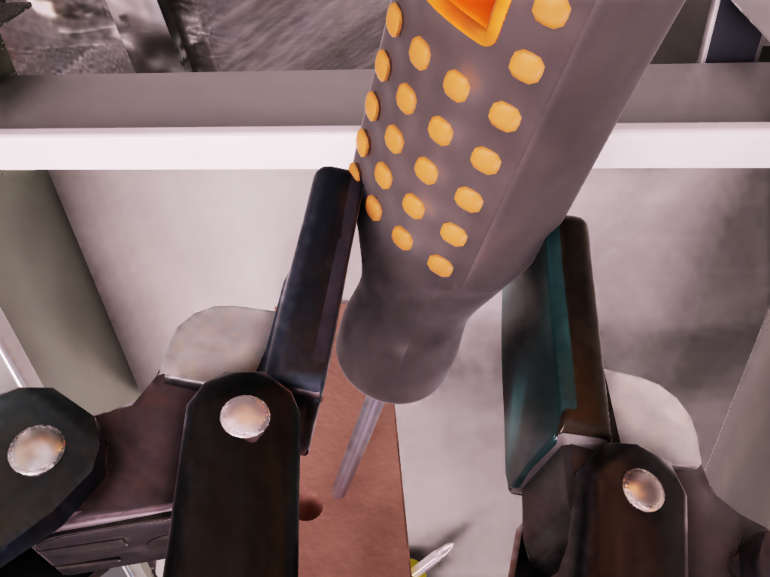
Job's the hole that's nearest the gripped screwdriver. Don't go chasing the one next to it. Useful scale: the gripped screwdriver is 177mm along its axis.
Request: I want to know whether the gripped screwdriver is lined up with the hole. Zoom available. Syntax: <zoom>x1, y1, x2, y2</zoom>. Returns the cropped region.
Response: <zoom>270, 417, 430, 577</zoom>
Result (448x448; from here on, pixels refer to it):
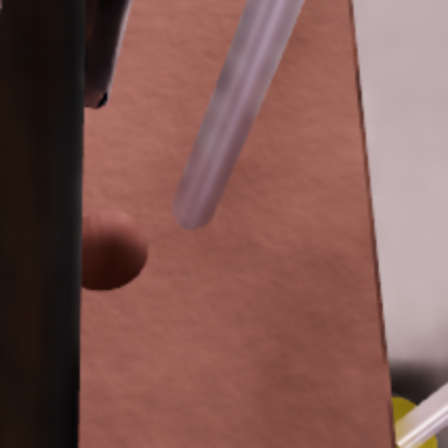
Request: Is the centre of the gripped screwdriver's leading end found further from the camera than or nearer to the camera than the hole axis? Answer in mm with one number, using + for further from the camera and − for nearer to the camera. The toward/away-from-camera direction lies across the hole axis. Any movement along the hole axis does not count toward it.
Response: -5
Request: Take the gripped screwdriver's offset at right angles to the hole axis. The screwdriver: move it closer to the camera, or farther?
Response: Farther
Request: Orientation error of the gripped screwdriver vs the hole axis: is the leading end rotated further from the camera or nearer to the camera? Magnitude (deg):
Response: Further, 13 deg
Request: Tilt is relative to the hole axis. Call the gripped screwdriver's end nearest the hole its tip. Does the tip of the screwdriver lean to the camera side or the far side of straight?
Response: It leans to the far side, by 13°.
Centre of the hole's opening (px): [104, 250]
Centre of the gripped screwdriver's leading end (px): [186, 223]
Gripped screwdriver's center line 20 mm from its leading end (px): [218, 140]
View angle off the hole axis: 33 deg
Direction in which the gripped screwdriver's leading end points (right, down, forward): [-0.20, 0.62, 0.76]
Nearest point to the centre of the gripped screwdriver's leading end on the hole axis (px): [98, 196]
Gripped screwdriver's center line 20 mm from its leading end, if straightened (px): [177, 101]
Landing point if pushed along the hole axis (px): [190, 277]
